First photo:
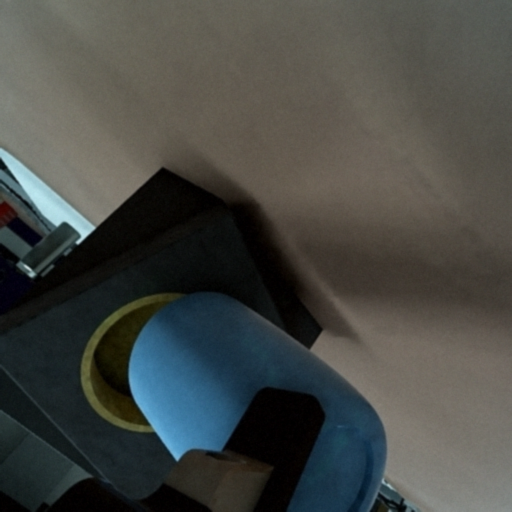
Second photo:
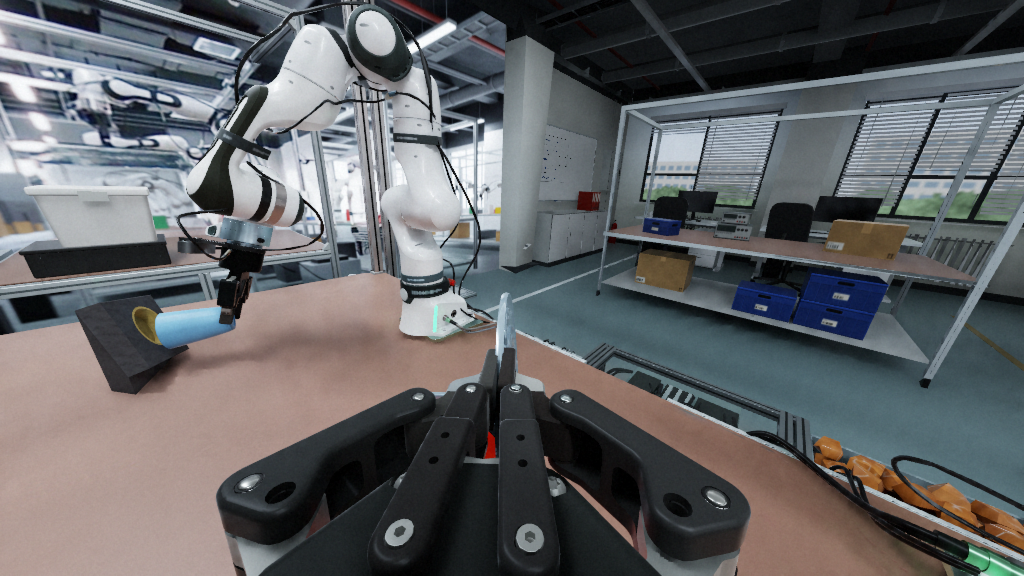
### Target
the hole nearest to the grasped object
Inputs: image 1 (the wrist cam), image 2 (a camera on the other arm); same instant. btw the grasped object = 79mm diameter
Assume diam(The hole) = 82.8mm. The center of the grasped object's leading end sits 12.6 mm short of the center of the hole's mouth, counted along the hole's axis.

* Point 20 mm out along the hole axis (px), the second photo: [164, 321]
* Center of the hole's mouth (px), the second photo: [152, 325]
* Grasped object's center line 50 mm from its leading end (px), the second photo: [197, 324]
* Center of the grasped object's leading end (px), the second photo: [165, 331]
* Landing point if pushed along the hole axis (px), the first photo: [196, 348]
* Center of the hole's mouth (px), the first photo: [166, 365]
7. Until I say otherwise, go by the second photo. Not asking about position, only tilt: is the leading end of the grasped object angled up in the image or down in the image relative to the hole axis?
Up
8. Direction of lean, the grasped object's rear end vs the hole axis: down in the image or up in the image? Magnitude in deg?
Down, 14 deg
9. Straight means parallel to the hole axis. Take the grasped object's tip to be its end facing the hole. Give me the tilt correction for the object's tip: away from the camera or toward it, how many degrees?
Away from the camera, 3°
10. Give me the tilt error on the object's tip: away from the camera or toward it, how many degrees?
Toward the camera, 3°
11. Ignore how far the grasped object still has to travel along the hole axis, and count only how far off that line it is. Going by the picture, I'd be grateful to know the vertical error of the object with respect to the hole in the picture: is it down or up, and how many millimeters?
Down, 19.8 mm
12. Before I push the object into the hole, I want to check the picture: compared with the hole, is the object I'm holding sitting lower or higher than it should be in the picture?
lower
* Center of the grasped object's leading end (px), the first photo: [200, 359]
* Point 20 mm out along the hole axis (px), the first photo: [170, 385]
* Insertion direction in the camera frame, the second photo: [-0.82, 0.42, -0.38]
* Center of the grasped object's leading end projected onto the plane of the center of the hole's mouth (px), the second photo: [158, 333]
